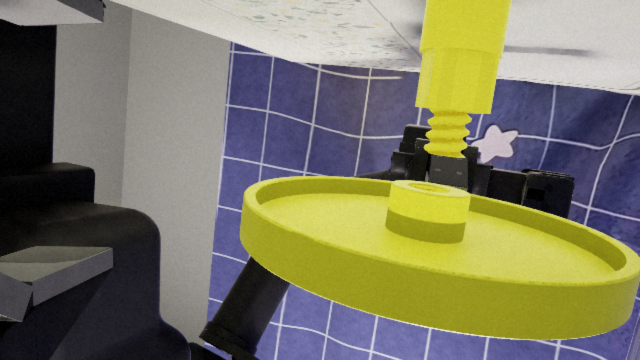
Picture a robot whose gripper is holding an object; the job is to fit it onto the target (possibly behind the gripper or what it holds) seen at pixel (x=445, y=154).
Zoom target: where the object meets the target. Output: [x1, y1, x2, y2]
[350, 130, 500, 280]
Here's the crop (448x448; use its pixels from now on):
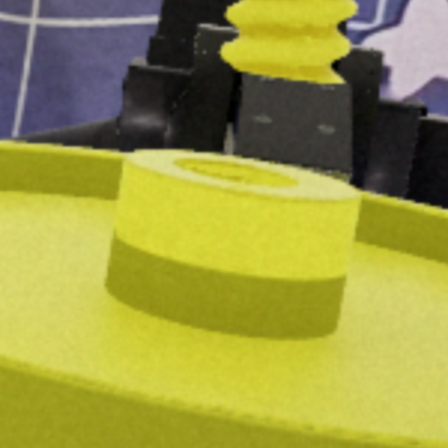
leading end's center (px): (241,172)
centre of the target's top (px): (285,74)
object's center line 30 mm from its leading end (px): (213,335)
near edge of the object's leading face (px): (237,190)
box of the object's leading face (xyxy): [125, 149, 361, 199]
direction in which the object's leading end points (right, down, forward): [0.13, -0.98, -0.16]
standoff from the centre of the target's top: 17.8 mm
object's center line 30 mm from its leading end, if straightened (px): (215,336)
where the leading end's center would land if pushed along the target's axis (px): (256,73)
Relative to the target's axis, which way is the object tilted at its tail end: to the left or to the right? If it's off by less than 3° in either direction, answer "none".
none
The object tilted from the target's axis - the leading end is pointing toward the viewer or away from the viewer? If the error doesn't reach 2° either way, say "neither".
neither
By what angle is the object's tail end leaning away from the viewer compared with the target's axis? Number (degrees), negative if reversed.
+1
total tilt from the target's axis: 1°
